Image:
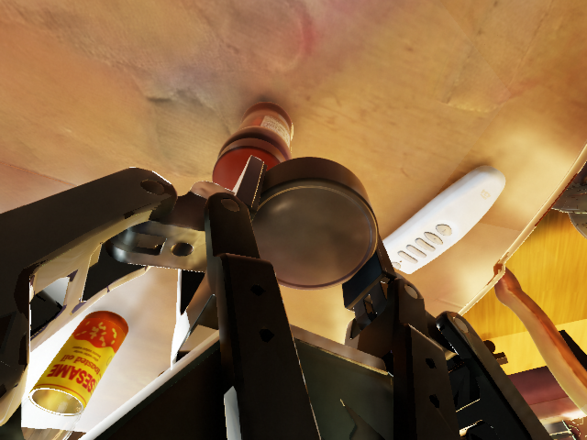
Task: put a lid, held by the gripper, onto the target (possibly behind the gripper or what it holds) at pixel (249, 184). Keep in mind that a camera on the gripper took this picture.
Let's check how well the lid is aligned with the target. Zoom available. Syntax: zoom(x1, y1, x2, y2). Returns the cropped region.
zoom(90, 20, 420, 350)
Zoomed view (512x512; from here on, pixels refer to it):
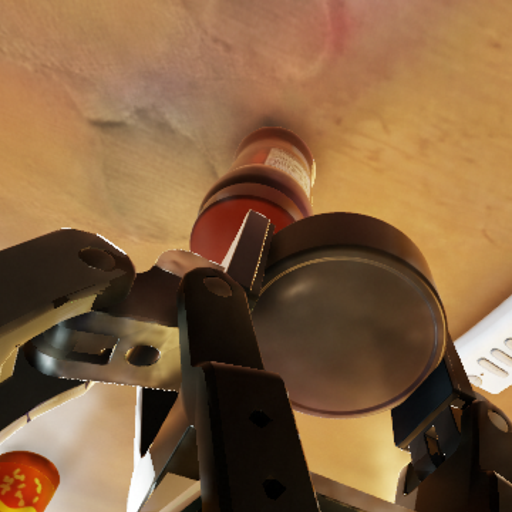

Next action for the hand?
Move the lid 28.3 mm left and 9.5 mm to the far side. Then slide it straight on.

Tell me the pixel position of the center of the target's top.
[248, 255]

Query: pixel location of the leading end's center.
[338, 300]

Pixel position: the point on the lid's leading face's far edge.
[324, 371]

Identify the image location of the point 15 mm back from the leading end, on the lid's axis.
[339, 334]

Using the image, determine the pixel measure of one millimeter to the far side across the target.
2.6

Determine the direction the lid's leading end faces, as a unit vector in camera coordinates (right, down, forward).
[0.03, -0.55, 0.83]

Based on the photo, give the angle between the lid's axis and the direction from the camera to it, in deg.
33°

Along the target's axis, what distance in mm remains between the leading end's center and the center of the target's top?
38.3 mm

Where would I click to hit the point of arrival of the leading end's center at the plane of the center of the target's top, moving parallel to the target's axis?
[334, 240]

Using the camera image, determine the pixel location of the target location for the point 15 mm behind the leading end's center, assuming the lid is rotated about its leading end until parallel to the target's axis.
[340, 333]
